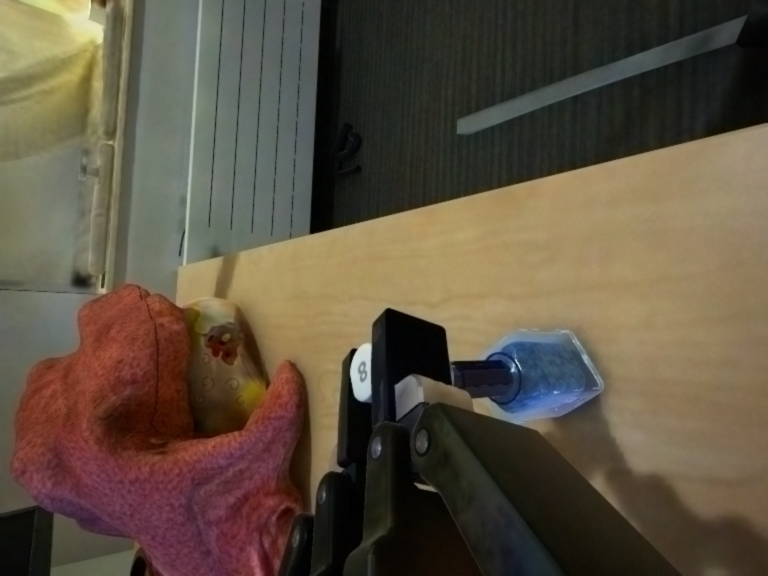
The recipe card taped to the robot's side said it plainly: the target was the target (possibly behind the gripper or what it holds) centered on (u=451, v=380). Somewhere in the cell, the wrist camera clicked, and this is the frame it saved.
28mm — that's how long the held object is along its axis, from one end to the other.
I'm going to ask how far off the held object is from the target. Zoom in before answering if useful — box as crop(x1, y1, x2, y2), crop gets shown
crop(340, 300, 490, 450)
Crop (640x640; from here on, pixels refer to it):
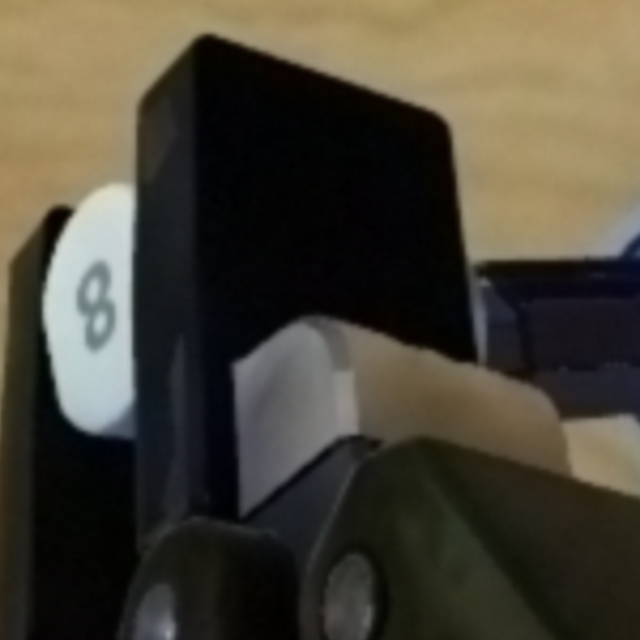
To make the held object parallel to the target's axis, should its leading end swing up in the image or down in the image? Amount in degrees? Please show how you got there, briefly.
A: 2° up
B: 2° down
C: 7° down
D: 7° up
Leading end at [411, 339]
20 mm back along its center line: [189, 315]
If it were straight, that would be at [198, 351]
The difference has a component of 37.3 px up in the image
At about 14.42 px/mm, that's 37.3 / 14.42 = 2.6 mm
Its back end leans asin(2.6 / 20) = 7° that way, so its leading end points down in the image
Final answer: D
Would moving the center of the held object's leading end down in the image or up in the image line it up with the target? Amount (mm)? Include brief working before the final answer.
Leading end at [411, 339], target at [474, 345]
Gap along the axis ≈ 7.9 mm
Pushed straight on, it lands at [487, 334]
Its miss has a component of 9.9 px up in the image
Scale that way ≈ 13.0 px/mm
Offset = 9.9 / 13.0 = 0.8 mm
Final answer: 0.8 mm down
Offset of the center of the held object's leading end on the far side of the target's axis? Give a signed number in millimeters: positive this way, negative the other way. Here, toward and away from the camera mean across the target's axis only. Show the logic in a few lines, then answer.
Leading end at [411, 339], target at [474, 345]
Gap along the axis ≈ 7.9 mm
Pushed straight on, it lands at [487, 334]
Its miss has a component of 14.1 px closer to the camera
Scale that way ≈ 8.84 px/mm
Offset = 14.1 / 8.84 = 1.6 mm
Final answer: -1.6
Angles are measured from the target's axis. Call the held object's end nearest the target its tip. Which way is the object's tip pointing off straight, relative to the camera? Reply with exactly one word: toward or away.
toward
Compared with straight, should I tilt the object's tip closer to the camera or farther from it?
Farther from the camera.
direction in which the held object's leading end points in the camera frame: [0.85, 0.18, 0.50]
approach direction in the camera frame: [0.81, 0.07, 0.58]
